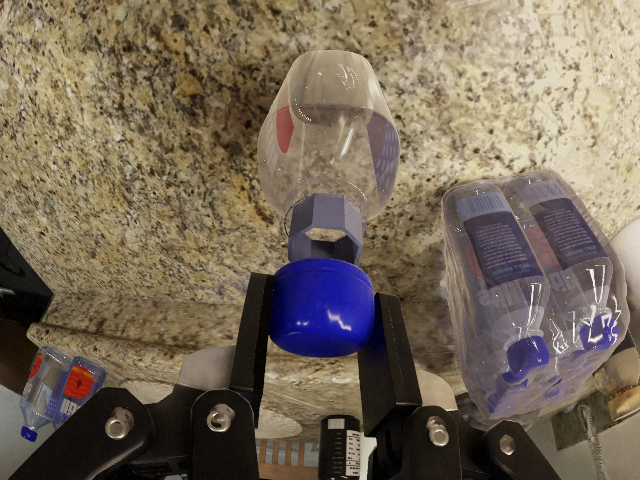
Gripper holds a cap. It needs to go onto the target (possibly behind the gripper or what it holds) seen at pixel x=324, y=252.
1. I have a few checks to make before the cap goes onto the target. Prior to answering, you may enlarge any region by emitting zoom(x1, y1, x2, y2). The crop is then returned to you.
zoom(220, 190, 410, 380)
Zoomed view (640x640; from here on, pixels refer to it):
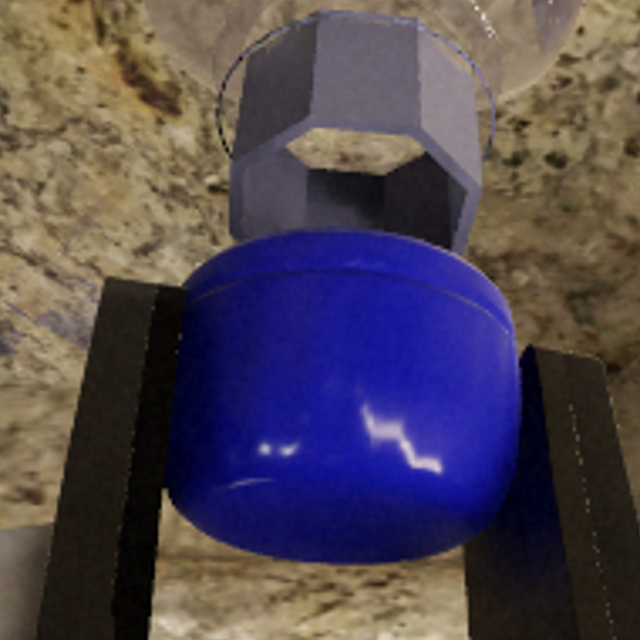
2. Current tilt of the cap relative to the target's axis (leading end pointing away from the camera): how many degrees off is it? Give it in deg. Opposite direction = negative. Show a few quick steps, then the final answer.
Leading end at [343, 314]
20 mm back along its center line: [331, 520]
If it were straight, that would be at [332, 507]
The difference has a component of 15.2 px away from the camera
At about 5.39 px/mm, that's 15.2 / 5.39 = 2.8 mm
Its back end leans asin(2.8 / 20) = 8° that way, so its leading end points towards the camera
=> -8
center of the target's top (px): [351, 212]
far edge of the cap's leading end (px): [339, 387]
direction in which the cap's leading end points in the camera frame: [0.05, -0.80, 0.60]
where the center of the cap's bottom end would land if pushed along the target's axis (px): [348, 211]
